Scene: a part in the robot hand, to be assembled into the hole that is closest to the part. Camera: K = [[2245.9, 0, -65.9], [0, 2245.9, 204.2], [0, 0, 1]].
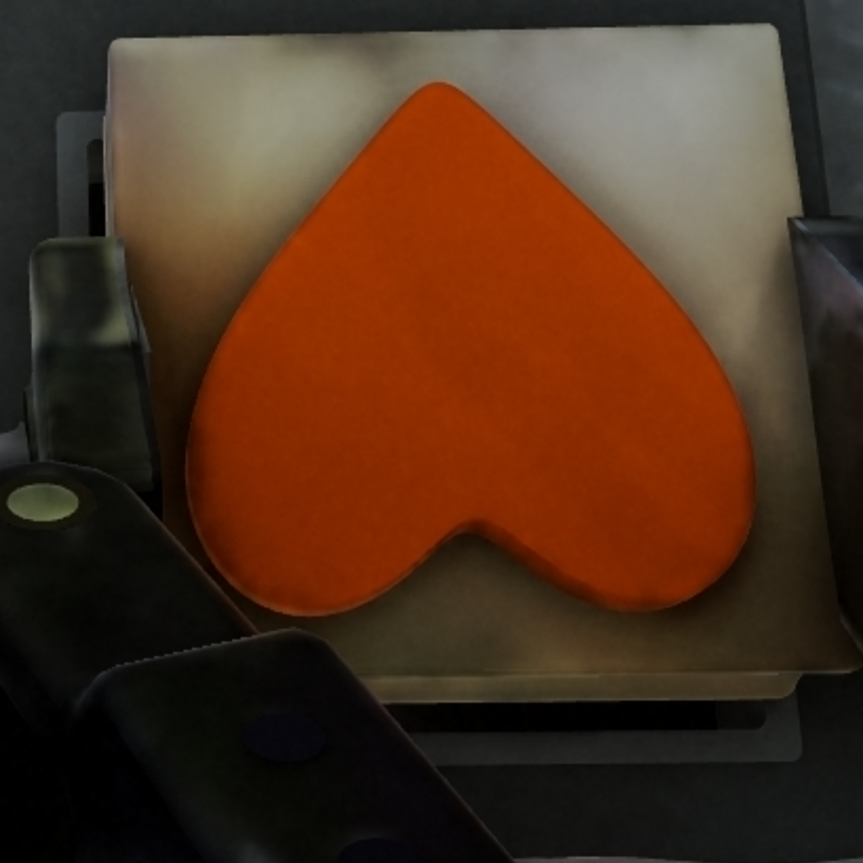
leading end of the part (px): x=426, y=397
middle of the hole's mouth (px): x=412, y=421
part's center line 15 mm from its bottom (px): x=460, y=347
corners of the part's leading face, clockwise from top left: x=102, y=122, x=710, y=109, x=785, y=700, x=121, y=707
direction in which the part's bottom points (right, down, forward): [0.04, 0.32, 0.94]
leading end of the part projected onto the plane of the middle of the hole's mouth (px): x=413, y=413
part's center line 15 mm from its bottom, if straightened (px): x=460, y=358
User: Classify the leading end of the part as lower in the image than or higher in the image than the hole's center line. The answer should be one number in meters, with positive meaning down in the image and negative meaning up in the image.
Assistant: -0.001
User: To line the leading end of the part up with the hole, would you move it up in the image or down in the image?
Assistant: down
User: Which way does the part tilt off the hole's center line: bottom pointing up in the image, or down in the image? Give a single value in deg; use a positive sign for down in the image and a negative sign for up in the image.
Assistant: 3
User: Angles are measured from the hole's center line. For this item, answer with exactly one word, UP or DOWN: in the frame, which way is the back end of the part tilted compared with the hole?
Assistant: UP
